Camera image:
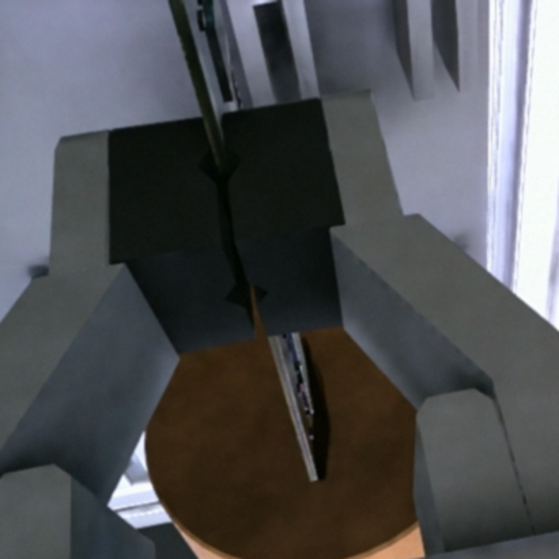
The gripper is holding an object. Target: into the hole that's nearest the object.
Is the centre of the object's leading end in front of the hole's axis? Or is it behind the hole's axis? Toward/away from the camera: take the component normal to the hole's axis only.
in front

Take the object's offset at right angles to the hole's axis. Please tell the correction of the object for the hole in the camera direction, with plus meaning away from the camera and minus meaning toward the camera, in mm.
+4.2 mm

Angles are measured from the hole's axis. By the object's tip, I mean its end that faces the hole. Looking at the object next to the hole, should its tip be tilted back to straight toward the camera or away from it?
Its tip should be tilted back toward the camera.

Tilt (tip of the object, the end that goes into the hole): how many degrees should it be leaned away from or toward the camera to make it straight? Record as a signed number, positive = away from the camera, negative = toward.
-5°

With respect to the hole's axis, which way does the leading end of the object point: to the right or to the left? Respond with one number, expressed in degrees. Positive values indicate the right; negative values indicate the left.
-1

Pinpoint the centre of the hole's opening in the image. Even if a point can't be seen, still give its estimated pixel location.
(309, 403)

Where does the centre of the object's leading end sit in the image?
(303, 405)

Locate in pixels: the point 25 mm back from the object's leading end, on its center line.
(282, 327)

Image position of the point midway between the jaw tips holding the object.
(229, 145)

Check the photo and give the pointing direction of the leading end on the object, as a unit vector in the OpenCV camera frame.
[0.07, 0.60, 0.80]

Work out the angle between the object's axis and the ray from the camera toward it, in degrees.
30

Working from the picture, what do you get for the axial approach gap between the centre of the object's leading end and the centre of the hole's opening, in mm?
6.1

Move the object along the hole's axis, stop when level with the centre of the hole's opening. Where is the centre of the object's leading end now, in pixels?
(309, 423)

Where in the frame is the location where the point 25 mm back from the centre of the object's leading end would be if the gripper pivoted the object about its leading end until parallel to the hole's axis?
(276, 318)
